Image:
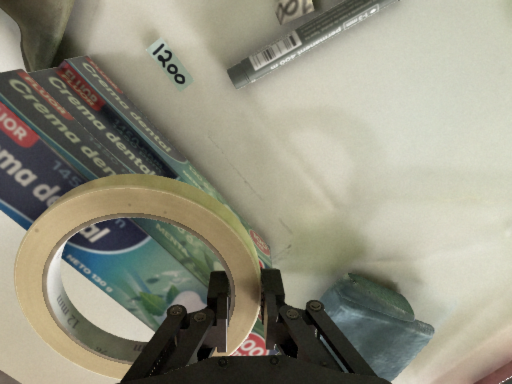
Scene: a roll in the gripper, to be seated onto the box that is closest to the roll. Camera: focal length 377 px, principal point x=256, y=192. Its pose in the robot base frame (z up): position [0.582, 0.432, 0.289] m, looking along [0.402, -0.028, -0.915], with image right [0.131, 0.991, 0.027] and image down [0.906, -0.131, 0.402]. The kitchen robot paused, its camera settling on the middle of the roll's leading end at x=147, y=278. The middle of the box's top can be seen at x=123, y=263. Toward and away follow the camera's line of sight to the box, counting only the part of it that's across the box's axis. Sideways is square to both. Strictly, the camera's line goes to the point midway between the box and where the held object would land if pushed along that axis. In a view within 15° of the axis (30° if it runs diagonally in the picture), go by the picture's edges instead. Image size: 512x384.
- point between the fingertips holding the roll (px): x=244, y=277
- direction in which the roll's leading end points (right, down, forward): [-0.05, -0.40, 0.91]
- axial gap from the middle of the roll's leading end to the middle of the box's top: 1.3 mm
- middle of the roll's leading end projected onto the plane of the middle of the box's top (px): x=148, y=277
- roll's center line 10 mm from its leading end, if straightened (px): x=142, y=292
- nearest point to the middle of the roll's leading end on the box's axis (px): x=123, y=265

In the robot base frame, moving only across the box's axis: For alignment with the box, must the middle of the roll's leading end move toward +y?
no

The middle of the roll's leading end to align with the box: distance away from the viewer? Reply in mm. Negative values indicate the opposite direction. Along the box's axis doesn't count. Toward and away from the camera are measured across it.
-2.4

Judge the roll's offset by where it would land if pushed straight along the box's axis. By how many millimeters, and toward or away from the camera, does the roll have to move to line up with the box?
2.4 mm toward the camera.

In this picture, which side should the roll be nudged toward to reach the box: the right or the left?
It should be nudged toward the left.

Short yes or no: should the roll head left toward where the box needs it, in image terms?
Yes

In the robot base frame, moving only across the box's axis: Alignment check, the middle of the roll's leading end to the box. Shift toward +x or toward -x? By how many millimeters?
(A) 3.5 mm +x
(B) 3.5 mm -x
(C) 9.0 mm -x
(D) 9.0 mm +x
C

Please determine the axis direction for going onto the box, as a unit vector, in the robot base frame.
[0.00, 0.00, -1.00]

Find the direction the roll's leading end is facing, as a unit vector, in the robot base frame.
[0.00, -0.02, -1.00]
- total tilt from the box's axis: 1°
